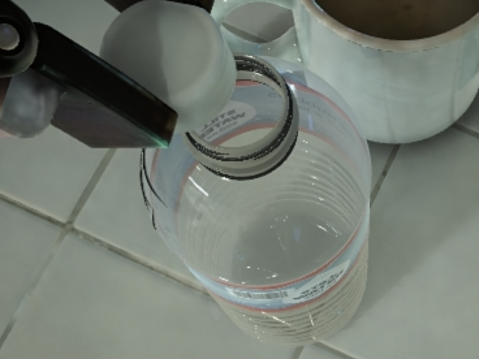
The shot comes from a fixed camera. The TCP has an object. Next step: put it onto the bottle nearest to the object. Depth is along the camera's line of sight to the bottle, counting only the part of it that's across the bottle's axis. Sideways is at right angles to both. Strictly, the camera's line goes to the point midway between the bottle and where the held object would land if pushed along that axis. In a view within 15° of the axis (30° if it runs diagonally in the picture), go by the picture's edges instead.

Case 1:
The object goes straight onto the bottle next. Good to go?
No. Tilt the object's tail end 2.2° right, pivoting on its bottom. Shift the object 9.7 mm right and 5.1 mm to the near side. Then slide it straight on.
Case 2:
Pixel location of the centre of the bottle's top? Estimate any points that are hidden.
(233, 100)
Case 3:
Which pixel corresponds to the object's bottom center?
(175, 77)
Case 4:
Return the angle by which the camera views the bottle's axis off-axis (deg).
23.4
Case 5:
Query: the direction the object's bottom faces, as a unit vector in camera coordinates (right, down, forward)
[0.01, 0.30, 0.96]
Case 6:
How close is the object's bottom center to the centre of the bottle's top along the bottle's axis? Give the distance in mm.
10.3 mm
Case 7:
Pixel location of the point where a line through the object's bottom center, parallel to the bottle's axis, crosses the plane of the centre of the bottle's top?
(184, 96)
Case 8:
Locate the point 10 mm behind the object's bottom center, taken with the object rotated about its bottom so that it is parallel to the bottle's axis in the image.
(166, 57)
